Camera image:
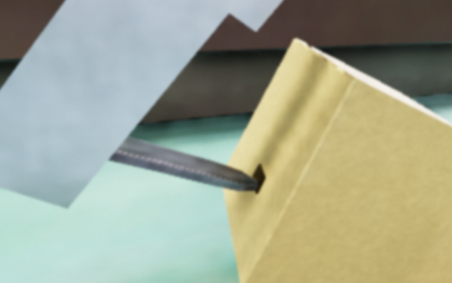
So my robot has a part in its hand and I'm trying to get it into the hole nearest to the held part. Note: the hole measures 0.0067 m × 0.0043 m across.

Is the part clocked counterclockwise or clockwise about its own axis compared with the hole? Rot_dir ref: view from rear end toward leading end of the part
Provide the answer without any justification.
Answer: clockwise

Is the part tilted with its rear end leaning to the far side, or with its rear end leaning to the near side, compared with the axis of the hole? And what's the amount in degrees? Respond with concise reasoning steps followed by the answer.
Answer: If it were straight, the part would be seen about 66° from end-on
It's seen about 66° from end-on
Its rear end leans 66 - 66 = 0°
Final answer: 0°

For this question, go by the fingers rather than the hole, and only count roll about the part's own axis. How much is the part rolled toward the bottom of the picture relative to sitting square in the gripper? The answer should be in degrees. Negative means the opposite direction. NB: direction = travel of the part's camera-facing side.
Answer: 7
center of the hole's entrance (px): (258, 178)
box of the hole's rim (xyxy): [250, 161, 266, 196]
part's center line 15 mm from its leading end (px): (188, 167)
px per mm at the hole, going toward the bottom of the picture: 5.0
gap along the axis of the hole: 0.0 mm
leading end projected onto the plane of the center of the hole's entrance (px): (256, 185)
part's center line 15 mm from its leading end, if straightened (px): (188, 166)
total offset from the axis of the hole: 1.6 mm
